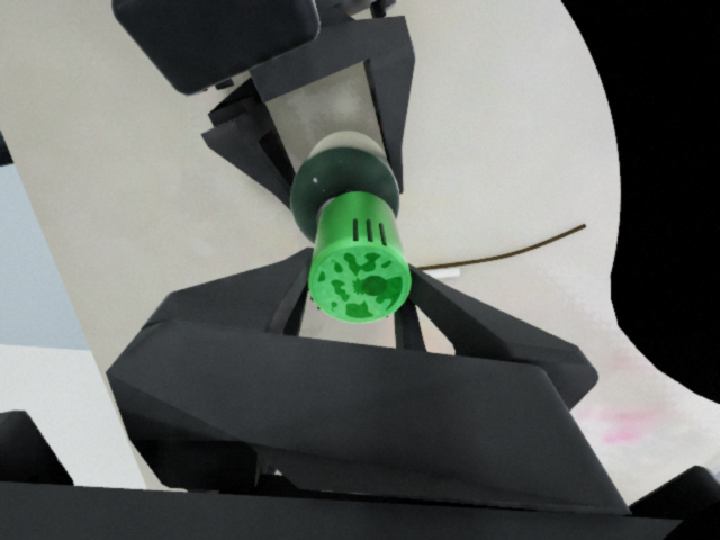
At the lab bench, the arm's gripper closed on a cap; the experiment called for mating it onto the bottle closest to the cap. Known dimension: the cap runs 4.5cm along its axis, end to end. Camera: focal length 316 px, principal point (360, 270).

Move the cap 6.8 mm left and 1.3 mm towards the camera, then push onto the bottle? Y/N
No. Swing the cap's tail end 5 degrees towards the camera, pivoting on its leading end. Then make that move, and slide it straight on.
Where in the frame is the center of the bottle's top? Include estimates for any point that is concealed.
(343, 223)
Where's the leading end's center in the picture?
(357, 228)
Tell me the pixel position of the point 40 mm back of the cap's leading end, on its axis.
(359, 278)
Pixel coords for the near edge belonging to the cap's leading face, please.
(359, 191)
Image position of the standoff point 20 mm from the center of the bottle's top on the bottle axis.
(341, 240)
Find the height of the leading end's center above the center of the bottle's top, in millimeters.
2.6 mm
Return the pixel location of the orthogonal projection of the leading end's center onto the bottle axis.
(343, 225)
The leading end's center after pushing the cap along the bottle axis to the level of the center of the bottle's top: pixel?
(357, 226)
